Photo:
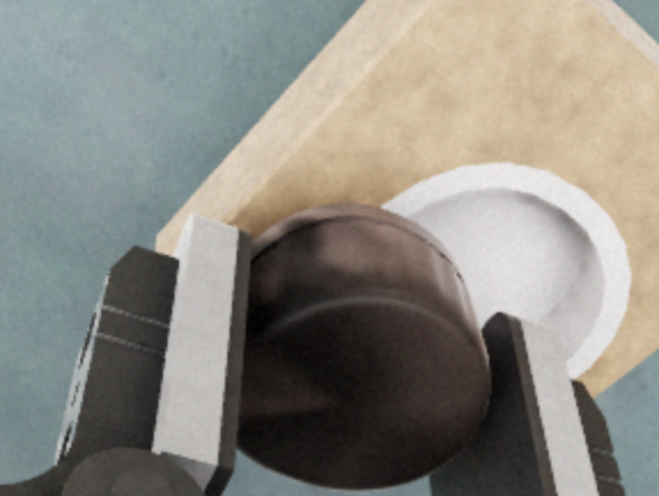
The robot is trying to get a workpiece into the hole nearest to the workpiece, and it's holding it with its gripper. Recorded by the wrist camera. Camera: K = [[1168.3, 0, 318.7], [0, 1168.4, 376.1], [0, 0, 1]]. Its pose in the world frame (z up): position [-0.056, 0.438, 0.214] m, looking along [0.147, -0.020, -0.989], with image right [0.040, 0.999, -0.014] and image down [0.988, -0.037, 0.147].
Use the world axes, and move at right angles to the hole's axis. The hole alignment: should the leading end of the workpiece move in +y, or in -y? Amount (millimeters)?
+y, 17.1 mm
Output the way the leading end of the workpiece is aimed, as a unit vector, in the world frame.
[-0.52, -0.05, -0.85]
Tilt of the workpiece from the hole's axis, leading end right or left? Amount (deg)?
left, 1°
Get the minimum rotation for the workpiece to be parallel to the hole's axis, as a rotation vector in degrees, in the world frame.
[1, 1, 0]
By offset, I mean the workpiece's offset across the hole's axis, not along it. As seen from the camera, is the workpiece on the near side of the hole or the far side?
near
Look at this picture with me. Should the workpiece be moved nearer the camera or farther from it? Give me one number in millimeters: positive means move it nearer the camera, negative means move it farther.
-5.8 mm
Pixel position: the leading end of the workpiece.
[340, 313]
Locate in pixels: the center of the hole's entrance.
[474, 302]
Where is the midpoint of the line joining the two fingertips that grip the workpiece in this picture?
[347, 363]
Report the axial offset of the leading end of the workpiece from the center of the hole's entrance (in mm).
5.0 mm
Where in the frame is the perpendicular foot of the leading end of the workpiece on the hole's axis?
[480, 327]
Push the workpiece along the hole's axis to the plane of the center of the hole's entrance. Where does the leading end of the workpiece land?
[337, 289]
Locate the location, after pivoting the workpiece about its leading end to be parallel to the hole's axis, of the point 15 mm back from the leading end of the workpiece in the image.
[348, 397]
